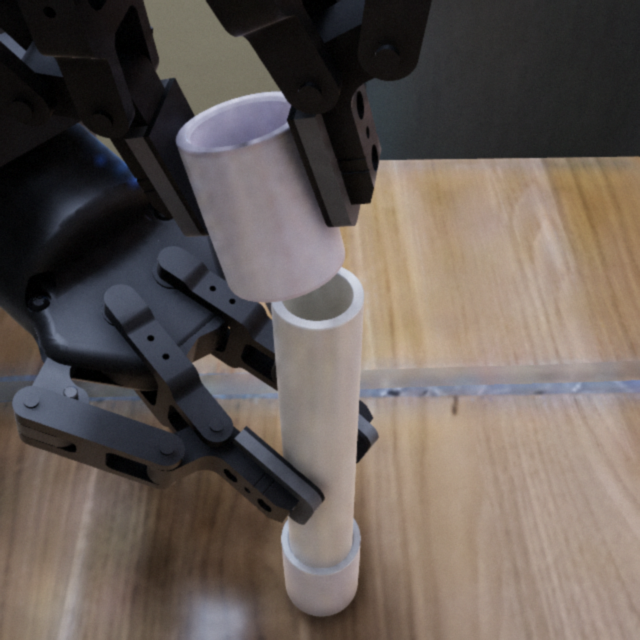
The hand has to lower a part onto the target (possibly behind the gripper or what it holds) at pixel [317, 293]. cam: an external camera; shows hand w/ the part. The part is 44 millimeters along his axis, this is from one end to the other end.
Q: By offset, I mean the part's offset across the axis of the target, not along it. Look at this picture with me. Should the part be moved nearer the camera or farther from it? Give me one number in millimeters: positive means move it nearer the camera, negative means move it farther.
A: +2 mm

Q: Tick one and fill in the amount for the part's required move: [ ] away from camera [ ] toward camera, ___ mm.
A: Toward camera, 2 mm

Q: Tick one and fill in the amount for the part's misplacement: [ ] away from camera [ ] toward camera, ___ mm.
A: Away from camera, 2 mm

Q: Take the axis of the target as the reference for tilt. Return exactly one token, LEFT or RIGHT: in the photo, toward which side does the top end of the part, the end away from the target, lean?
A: LEFT

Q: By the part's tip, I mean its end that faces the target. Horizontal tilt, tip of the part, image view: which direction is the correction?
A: Left

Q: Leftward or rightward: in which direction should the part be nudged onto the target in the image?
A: Rightward

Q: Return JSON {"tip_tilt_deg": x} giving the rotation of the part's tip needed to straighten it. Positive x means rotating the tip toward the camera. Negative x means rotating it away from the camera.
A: {"tip_tilt_deg": -11}

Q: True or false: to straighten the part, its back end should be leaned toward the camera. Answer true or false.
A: true
